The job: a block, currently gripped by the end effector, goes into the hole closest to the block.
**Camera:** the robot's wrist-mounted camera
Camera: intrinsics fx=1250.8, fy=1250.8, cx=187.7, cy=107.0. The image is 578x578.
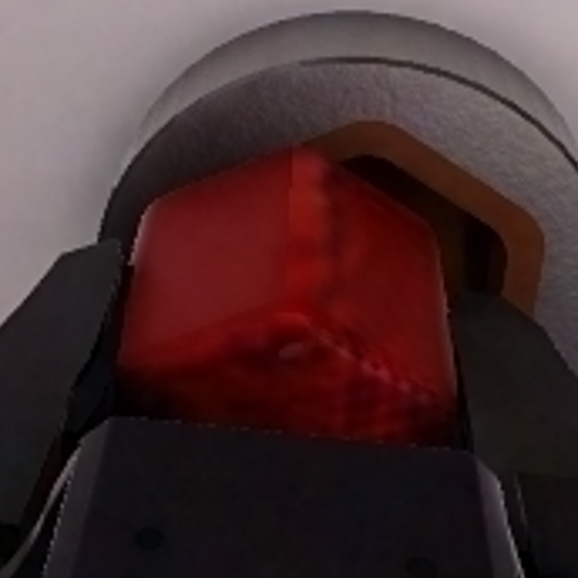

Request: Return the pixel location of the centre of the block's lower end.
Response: (283, 282)
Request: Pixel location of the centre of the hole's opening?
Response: (349, 299)
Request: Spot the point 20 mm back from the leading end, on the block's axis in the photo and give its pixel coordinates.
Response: (278, 367)
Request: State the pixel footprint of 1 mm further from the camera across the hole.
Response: 6.1
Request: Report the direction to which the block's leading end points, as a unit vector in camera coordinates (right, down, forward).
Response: [0.10, -0.40, 0.91]
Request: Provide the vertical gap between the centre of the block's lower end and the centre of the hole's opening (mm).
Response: 1
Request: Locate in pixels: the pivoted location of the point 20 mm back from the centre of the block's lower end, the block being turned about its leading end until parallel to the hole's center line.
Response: (277, 368)
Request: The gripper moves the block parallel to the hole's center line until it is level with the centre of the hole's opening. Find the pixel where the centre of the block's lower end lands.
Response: (284, 277)
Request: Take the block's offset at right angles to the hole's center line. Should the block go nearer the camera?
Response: No
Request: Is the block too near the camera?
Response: Yes
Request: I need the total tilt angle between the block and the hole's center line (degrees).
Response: 0
